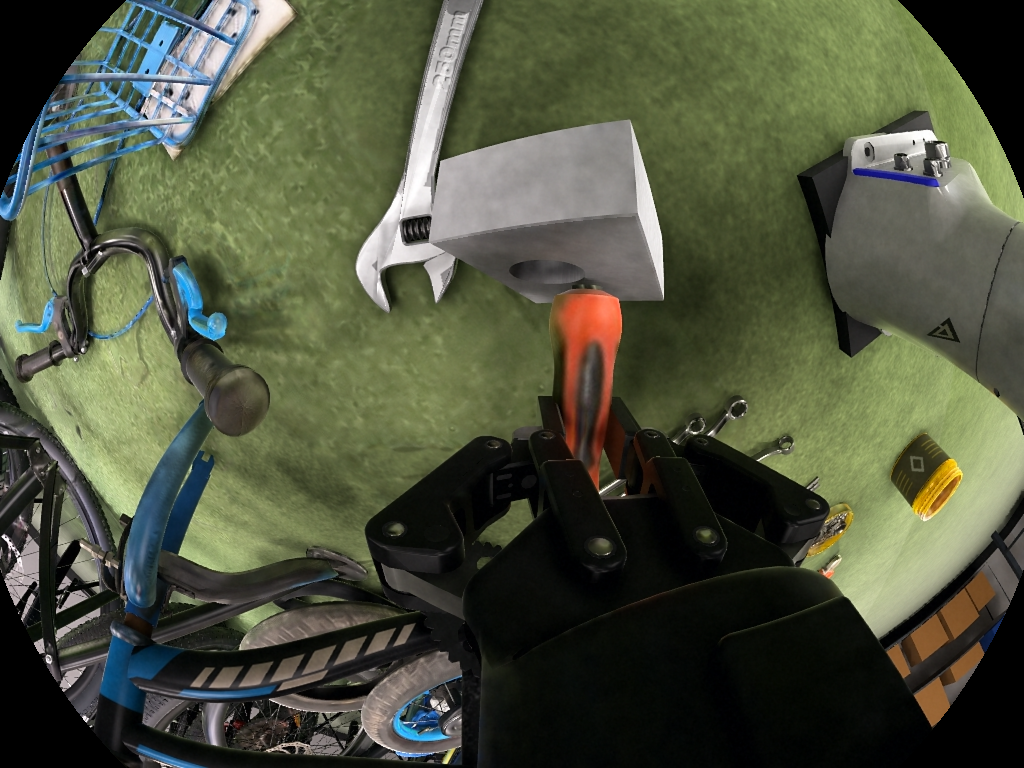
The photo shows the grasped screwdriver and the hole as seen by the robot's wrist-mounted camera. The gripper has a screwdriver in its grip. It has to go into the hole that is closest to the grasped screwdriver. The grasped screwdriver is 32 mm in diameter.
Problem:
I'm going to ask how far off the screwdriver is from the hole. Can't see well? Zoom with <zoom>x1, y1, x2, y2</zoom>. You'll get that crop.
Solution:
<zoom>430, 150, 770, 490</zoom>
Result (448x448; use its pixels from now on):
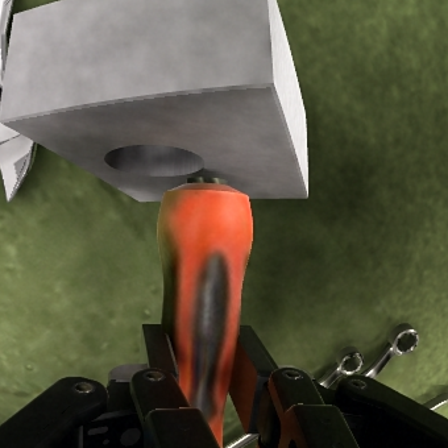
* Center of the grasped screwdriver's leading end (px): (206, 180)
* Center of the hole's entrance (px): (154, 162)
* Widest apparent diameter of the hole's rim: 101 px
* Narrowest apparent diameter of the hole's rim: 31 px
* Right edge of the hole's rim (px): (204, 164)
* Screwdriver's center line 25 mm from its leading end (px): (203, 254)
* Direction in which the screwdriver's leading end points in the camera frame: [0.03, -0.99, -0.13]
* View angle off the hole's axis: 72 degrees
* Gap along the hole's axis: 4.4 mm
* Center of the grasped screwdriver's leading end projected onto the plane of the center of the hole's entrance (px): (206, 167)
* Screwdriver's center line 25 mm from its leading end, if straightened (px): (203, 253)
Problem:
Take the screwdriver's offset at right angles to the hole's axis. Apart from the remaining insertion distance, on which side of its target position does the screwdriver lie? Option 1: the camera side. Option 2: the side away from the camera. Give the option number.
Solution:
2
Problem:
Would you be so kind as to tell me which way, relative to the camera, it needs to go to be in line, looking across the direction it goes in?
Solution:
Toward the camera
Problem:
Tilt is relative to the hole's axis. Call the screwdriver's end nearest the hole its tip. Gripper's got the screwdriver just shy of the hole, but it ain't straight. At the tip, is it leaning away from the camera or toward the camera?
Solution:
Toward
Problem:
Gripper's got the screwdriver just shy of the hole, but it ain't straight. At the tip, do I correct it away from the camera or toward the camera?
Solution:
Away
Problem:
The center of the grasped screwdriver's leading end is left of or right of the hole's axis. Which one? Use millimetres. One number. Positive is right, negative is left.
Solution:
17.4
